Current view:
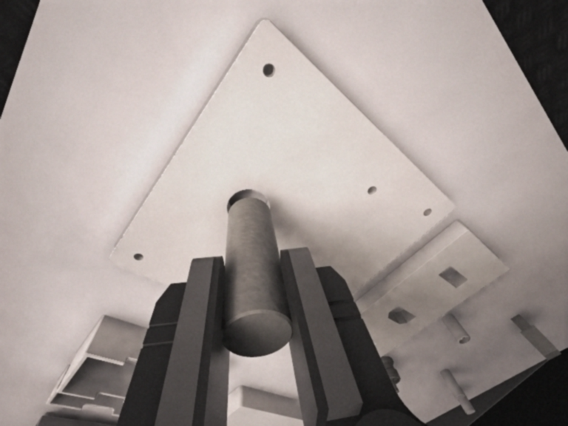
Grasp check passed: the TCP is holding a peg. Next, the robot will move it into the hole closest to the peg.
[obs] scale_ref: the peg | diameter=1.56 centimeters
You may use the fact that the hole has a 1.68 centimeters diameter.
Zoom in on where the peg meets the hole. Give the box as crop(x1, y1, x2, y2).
crop(130, 120, 390, 380)
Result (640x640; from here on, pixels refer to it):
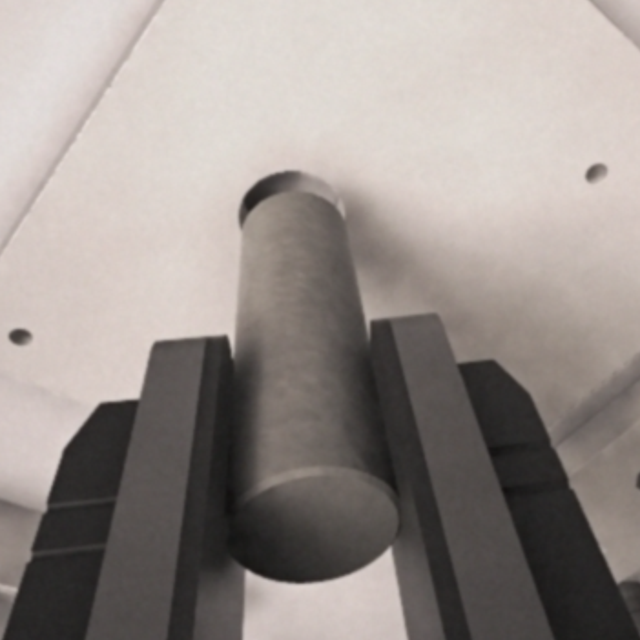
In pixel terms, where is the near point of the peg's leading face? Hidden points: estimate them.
(293, 189)
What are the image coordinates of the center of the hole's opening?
(292, 218)
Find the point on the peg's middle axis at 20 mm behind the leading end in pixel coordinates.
(300, 321)
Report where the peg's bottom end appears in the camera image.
(294, 236)
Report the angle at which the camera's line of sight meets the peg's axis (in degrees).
31
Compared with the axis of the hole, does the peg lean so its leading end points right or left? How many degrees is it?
1 degree left
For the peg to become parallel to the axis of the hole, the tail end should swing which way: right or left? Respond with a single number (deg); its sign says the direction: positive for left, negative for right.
+1
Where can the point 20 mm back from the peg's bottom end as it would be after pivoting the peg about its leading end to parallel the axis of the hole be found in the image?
(298, 323)
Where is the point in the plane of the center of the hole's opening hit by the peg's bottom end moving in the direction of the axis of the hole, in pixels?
(293, 202)
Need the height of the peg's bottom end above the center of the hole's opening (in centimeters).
1.01
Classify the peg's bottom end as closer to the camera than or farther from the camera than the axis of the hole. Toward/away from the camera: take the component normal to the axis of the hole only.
closer
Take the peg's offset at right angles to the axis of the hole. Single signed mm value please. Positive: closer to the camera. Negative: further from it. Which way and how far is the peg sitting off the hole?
2.9
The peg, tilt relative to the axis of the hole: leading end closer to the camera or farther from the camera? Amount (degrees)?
1 degree farther
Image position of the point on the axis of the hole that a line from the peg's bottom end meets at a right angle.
(293, 252)
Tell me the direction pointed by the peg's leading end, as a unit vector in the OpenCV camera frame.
[-0.14, -0.51, 0.85]
